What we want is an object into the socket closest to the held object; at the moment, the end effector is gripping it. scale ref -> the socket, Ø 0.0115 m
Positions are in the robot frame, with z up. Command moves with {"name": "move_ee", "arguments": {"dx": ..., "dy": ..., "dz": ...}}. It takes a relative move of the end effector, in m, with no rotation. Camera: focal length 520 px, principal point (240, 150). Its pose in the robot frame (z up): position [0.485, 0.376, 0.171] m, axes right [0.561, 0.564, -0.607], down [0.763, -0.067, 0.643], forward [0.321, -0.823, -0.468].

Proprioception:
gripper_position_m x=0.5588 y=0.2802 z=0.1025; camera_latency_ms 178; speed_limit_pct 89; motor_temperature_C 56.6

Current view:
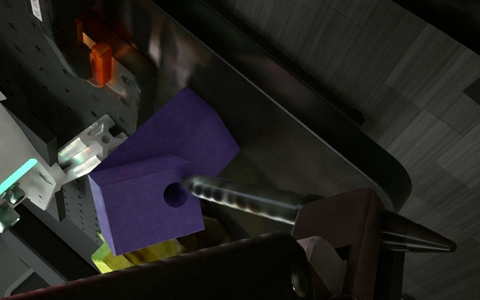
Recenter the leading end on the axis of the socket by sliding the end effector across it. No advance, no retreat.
{"name": "move_ee", "arguments": {"dx": 0.0018, "dy": -0.0017, "dz": 0.0066}}

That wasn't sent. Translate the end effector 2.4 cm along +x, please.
{"name": "move_ee", "arguments": {"dx": 0.0240, "dy": 0.0000, "dz": 0.0000}}
